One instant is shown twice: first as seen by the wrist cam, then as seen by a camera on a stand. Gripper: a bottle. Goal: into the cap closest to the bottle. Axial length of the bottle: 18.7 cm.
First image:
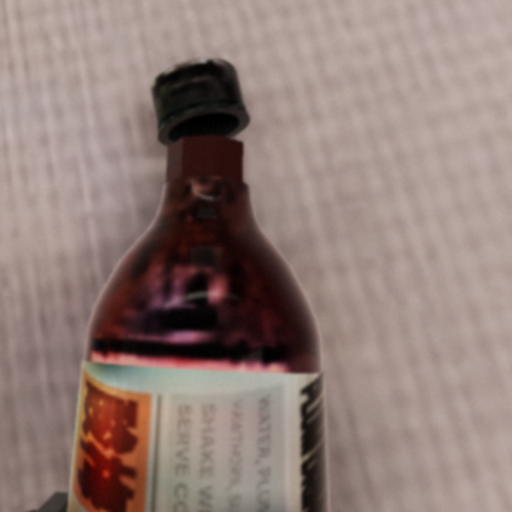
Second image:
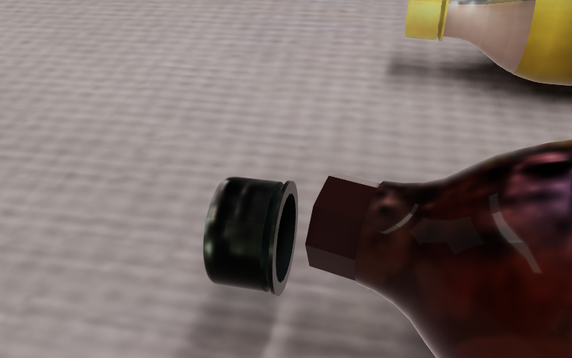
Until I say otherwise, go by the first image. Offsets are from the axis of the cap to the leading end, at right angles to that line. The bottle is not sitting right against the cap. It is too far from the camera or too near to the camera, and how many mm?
Too near to the camera, by 9 mm.

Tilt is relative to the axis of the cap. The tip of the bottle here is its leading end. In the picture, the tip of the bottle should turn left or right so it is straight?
left

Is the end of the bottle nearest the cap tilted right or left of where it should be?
right

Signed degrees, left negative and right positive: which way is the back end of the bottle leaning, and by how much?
-13°
